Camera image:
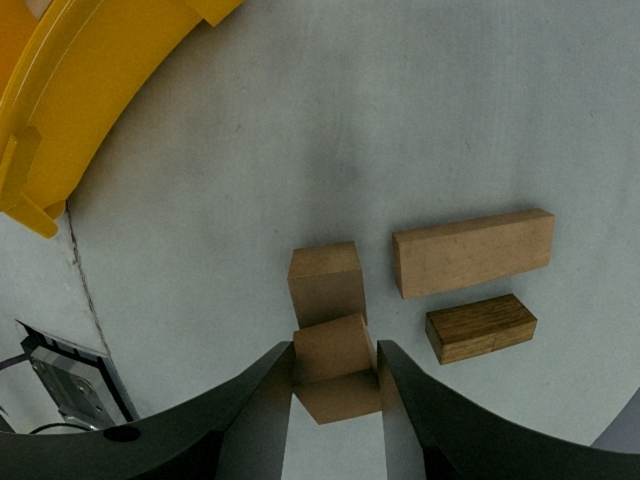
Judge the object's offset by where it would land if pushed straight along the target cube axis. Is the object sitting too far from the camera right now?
Yes
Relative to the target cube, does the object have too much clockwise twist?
No.
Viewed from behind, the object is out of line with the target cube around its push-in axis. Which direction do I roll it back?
Clockwise
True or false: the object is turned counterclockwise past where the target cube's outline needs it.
True
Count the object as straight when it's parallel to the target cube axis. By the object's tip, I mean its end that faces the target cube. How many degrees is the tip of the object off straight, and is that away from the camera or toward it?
3°, toward the camera
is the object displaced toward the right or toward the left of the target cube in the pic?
toward the right
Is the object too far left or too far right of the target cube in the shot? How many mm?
Right, 2.3 mm
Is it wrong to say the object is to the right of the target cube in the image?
No
